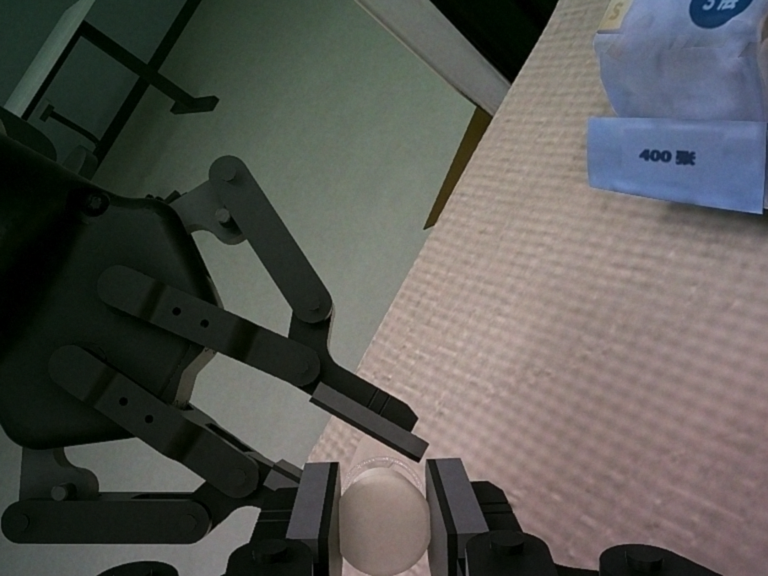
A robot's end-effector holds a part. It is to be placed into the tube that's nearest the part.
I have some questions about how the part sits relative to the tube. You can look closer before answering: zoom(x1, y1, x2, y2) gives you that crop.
zoom(320, 440, 450, 570)
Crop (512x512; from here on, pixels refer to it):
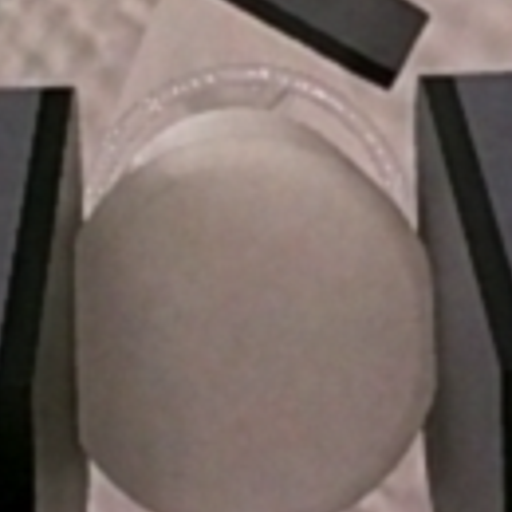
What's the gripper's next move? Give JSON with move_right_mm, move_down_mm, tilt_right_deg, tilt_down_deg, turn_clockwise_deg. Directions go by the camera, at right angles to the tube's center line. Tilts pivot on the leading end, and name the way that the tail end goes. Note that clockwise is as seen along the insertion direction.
{"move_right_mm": 0.4, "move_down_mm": 0.0, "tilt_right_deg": 0, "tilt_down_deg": -1, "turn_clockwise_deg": 0}
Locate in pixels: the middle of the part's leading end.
(239, 249)
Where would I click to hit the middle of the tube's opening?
(245, 236)
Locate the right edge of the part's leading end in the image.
(380, 248)
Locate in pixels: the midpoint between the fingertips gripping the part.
(256, 322)
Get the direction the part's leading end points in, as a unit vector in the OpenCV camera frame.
[-0.02, 0.12, 0.99]
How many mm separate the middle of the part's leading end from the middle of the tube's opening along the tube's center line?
Can't tell exactly when looking along the axis: probably 2 to 22 mm. A look from the side would settle it.
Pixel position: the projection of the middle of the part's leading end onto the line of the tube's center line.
(246, 248)
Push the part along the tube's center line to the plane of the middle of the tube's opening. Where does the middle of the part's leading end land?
(239, 237)
